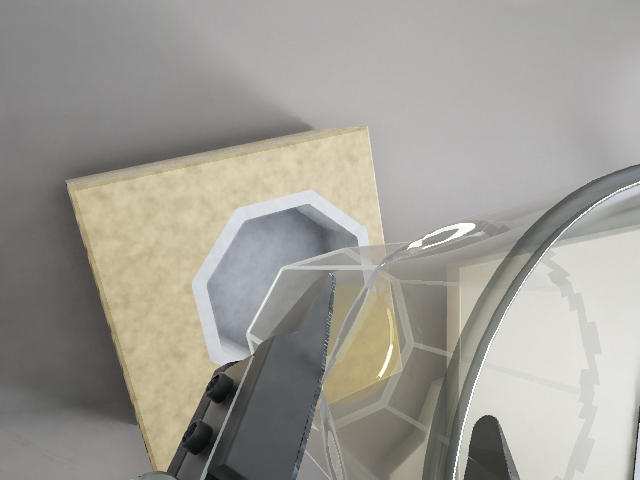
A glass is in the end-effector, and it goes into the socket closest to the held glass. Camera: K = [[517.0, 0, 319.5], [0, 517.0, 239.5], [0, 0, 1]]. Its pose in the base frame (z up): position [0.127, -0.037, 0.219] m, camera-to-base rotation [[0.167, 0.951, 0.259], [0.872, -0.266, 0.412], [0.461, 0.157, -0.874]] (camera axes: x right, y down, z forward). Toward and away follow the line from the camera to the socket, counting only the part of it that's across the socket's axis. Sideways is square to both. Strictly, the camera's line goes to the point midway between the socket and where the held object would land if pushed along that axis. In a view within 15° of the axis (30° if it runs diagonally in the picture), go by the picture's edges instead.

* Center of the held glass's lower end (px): [333, 338]
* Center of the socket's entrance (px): [293, 291]
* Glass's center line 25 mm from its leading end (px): [367, 351]
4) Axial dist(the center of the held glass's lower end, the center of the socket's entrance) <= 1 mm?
No
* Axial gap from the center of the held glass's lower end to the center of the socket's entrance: 23.7 mm
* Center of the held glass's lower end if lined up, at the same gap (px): [321, 308]
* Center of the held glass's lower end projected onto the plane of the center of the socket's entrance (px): [303, 318]
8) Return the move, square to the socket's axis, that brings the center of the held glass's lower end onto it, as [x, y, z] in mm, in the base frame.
[-12.4, -2.2, 0.0]
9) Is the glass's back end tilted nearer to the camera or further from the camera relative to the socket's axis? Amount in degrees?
9 degrees nearer
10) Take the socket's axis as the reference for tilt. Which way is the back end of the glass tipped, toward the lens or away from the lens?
Toward the lens
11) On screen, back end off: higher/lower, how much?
Higher, 6°
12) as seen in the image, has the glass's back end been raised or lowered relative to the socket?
it's been raised.
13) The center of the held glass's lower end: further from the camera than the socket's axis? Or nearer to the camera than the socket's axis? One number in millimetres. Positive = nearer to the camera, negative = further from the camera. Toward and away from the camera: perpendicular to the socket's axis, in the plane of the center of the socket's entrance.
-10.6
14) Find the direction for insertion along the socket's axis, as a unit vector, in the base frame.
[0.00, 0.00, -1.00]
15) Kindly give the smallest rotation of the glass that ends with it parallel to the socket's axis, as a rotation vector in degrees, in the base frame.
[-2, 11, 0]
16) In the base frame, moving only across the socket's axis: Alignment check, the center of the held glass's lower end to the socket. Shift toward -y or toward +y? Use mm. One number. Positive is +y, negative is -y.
-2.2
